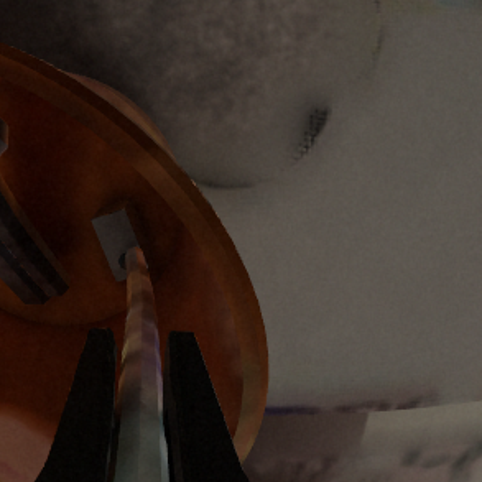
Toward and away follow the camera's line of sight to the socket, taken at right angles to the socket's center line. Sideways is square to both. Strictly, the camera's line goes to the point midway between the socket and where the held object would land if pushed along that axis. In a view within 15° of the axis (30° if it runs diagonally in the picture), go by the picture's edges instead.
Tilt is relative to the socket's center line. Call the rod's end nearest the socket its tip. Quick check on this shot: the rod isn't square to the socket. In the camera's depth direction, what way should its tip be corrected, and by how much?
Toward the camera, 11°
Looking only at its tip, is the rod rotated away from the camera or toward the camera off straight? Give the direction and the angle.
Away from the camera, 11°
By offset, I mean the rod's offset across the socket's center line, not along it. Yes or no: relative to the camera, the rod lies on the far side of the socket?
No
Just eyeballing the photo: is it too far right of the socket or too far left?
It's too far right.
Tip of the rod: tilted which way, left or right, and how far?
4° to the left
